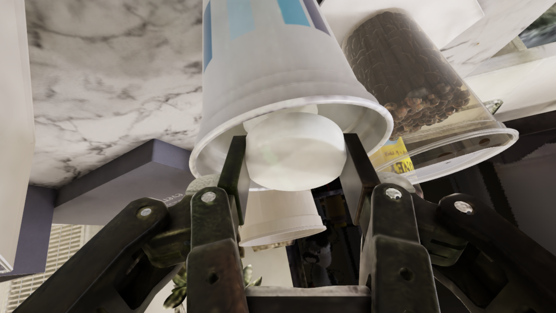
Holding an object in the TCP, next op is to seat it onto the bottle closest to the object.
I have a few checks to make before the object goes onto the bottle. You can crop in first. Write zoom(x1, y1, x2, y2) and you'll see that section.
zoom(240, 60, 390, 210)
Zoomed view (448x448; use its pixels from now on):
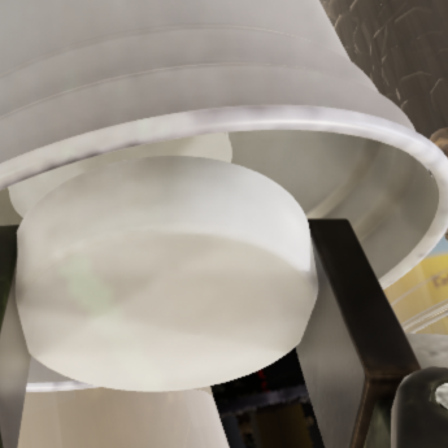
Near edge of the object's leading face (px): (144, 153)
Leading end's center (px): (160, 256)

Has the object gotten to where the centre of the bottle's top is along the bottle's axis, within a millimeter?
No

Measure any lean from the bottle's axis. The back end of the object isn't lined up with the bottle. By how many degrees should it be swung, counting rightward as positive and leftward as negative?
+7.7°

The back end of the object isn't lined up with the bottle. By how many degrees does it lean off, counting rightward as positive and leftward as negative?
-7.7°
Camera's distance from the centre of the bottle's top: 13.9 cm
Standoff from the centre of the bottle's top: 20 mm

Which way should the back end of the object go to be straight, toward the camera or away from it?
Away from the camera, by 12.9°.

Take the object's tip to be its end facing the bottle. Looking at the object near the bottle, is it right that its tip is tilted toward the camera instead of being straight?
No

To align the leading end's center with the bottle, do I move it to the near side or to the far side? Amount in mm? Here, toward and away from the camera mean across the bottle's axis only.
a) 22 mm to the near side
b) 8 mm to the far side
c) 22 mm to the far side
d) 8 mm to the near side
b

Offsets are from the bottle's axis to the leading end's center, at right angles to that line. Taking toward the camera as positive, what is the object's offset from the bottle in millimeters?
8 mm
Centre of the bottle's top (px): (121, 181)
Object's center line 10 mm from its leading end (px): (163, 308)
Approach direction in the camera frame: [-0.18, -0.91, 0.38]
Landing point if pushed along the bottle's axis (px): (136, 153)
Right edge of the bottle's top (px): (233, 154)

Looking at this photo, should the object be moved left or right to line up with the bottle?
It should be moved left.

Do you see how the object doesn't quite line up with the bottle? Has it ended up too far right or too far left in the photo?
It's ended up too far right.
